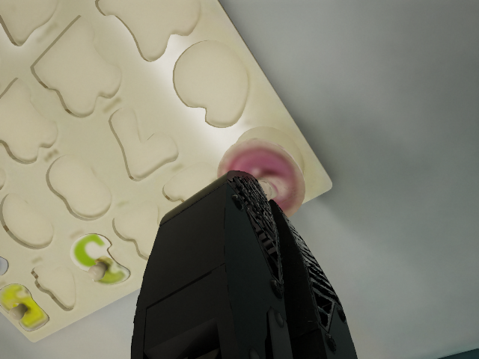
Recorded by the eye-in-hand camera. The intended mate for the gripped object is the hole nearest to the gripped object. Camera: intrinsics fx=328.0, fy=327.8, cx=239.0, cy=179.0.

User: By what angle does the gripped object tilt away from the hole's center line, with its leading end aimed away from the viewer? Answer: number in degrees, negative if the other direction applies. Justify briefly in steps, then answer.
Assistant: Leading end at (262, 180)
10 mm back along its center line: (260, 190)
If it were straight, that would be at (260, 188)
The difference has a component of 1.5 px away from the viewer
At about 2.02 px/mm, that's 1.5 / 2.02 = 0.7 mm
Its back end leans asin(0.7 / 10) = 4° that way, so its leading end points toward the viewer
Answer: -4
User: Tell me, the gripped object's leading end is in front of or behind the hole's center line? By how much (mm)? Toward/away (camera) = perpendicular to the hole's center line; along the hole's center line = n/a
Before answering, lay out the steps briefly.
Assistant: Leading end at (262, 180), hole at (267, 164)
Gap along the axis ≈ 35.2 mm
Pushed straight in, it lands at (268, 157)
Its miss has a component of 6.0 px toward the viewer
Scale that way ≈ 1.63 px/mm
Offset = 6.0 / 1.63 = 3.7 mm
Answer: in front, 3.7 mm
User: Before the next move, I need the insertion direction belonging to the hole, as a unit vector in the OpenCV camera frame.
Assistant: [0.17, -0.37, 0.92]
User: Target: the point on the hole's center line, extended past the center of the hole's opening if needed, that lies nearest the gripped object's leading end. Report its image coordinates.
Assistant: (261, 187)
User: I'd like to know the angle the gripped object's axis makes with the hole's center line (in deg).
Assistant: 5°
